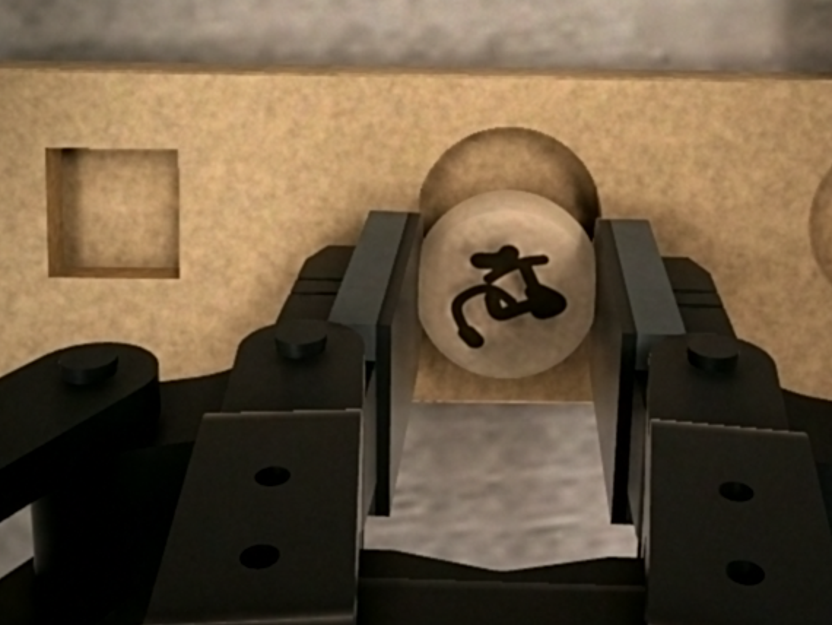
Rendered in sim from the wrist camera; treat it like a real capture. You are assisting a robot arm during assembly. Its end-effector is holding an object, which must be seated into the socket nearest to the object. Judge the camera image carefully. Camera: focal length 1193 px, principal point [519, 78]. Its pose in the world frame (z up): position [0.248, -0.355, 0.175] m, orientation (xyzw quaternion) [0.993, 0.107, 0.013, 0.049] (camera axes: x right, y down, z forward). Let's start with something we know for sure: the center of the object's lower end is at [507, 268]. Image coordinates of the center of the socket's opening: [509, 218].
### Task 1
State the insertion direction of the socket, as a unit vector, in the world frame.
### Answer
[0.00, 0.00, -1.00]
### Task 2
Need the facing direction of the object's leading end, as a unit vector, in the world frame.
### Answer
[-0.02, 0.14, -0.99]
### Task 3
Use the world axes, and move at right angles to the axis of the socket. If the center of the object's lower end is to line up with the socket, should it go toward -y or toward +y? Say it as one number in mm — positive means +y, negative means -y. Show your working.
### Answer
Move to the right ≈ 0.3 mm, along [0.98, 0.21, 0.00]
Move toward the bottom of the picture ≈ -6.6 mm, along [0.21, -0.98, 0.00]
y: 0.3 × 0.21 + -6.6 × -0.98 = 6.5 mm
Final answer: 6.5
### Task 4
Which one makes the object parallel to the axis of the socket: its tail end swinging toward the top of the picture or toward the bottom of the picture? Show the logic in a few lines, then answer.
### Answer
Leading end at [507, 268]
10 mm back along its center line: [506, 298]
If it were straight, that would be at [507, 288]
The difference has a component of 10.6 px toward the bottom of the picture
At about 7.59 px/mm, that's 10.6 / 7.59 = 1.4 mm
Its tail end leans asin(1.4 / 10) = 8° that way, so its leading end points toward the top of the picture
Final answer: Up
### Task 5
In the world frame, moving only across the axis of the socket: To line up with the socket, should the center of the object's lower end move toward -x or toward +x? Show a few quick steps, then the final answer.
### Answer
Move to the right ≈ 0.3 mm, along [0.98, 0.21, 0.00]
Move toward the bottom of the picture ≈ -6.6 mm, along [0.21, -0.98, 0.00]
x: 0.3 × 0.98 + -6.6 × 0.21 = -1.1 mm
Final answer: -x
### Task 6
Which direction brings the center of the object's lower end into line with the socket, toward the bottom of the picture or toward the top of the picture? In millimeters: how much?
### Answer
Up, 6.6 mm
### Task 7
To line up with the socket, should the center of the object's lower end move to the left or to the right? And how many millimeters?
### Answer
Right, 0.3 mm
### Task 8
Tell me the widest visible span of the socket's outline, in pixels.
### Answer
186 px
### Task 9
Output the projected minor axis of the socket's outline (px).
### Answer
182 px
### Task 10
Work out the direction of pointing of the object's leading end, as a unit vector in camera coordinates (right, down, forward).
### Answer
[0.00, -0.24, 0.97]
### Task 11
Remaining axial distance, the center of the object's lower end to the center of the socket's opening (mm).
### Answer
Unclear from nearly end-on: about 0 to 17 mm. A look from the side would help.
